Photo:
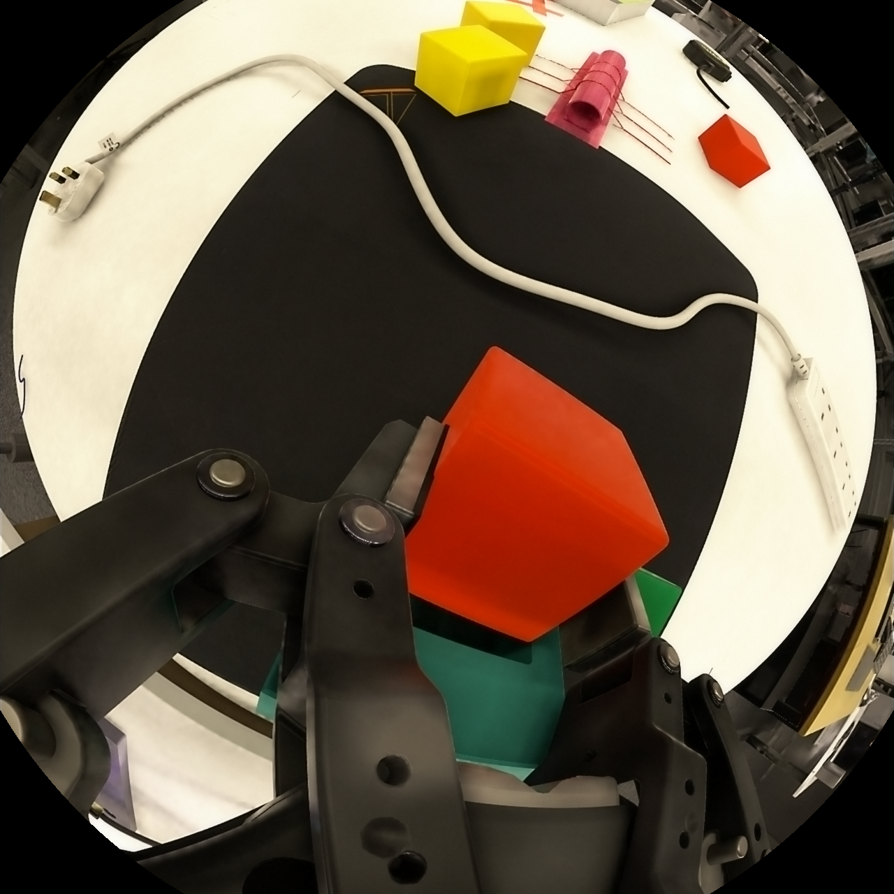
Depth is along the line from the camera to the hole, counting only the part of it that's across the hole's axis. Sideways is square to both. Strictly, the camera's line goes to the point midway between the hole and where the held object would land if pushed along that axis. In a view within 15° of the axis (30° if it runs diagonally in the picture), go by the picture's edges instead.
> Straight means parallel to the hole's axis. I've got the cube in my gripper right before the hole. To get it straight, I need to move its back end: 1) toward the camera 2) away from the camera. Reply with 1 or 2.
2

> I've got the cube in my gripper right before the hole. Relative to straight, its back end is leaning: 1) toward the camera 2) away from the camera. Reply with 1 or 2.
1

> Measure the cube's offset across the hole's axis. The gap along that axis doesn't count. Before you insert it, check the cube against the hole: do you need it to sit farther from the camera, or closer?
Closer

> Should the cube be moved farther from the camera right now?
No

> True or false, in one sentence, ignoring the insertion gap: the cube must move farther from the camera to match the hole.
False, it must not move farther from the camera.

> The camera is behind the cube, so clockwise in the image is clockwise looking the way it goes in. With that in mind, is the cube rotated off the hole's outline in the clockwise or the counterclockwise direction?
It's rotated off in the clockwise direction.

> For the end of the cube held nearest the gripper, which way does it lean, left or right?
right
